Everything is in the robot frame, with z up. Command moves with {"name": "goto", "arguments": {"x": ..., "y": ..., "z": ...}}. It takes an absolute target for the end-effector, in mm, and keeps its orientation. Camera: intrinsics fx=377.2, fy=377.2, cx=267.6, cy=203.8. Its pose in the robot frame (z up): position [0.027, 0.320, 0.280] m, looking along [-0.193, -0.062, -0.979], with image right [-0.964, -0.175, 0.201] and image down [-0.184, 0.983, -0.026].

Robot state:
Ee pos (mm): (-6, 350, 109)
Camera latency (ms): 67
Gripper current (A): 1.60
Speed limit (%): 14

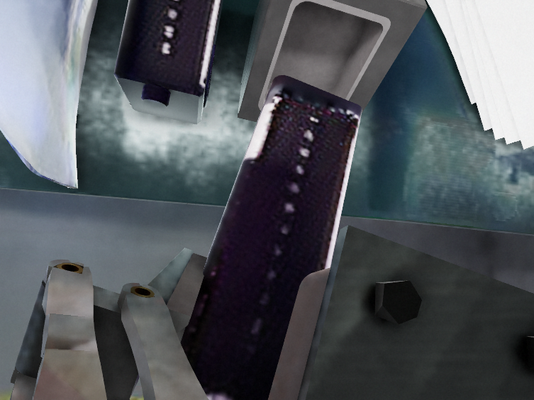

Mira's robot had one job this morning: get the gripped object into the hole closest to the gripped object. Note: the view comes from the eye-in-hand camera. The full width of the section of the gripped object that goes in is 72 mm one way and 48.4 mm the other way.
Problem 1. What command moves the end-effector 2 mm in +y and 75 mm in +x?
{"name": "goto", "arguments": {"x": 69, "y": 352, "z": 109}}

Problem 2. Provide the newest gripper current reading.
1.60 A
